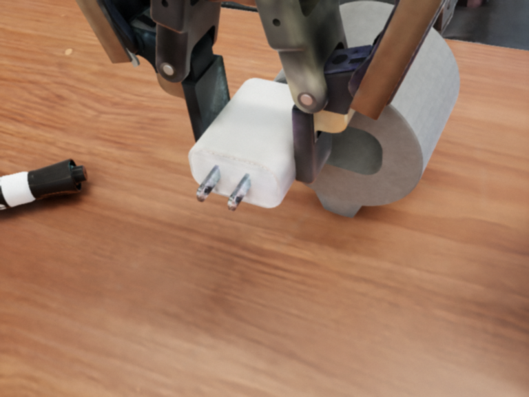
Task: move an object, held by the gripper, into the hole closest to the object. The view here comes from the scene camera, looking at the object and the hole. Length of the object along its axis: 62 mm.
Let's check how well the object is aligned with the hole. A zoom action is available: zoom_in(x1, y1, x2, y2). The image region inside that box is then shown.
zoom_in(160, 0, 460, 300)
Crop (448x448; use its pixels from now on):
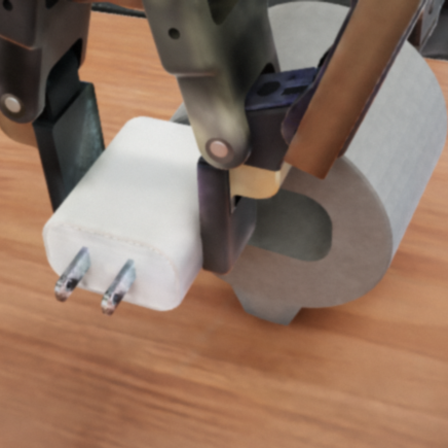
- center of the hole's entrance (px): x=262, y=217
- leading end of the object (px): x=185, y=158
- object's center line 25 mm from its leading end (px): x=147, y=212
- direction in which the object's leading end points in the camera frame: [0.42, -0.67, 0.61]
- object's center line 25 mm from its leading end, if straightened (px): x=144, y=217
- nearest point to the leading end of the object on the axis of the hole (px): x=259, y=223
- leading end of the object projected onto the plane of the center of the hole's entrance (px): x=189, y=152
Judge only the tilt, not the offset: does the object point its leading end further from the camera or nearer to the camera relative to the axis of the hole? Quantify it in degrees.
6 degrees further
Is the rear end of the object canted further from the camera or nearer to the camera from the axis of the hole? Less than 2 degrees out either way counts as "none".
nearer
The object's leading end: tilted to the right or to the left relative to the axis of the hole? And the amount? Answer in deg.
0 degrees
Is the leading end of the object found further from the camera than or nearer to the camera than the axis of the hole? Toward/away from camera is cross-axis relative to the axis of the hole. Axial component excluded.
nearer
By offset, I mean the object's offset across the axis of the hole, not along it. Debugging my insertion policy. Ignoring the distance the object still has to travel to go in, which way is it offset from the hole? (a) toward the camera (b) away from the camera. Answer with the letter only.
a
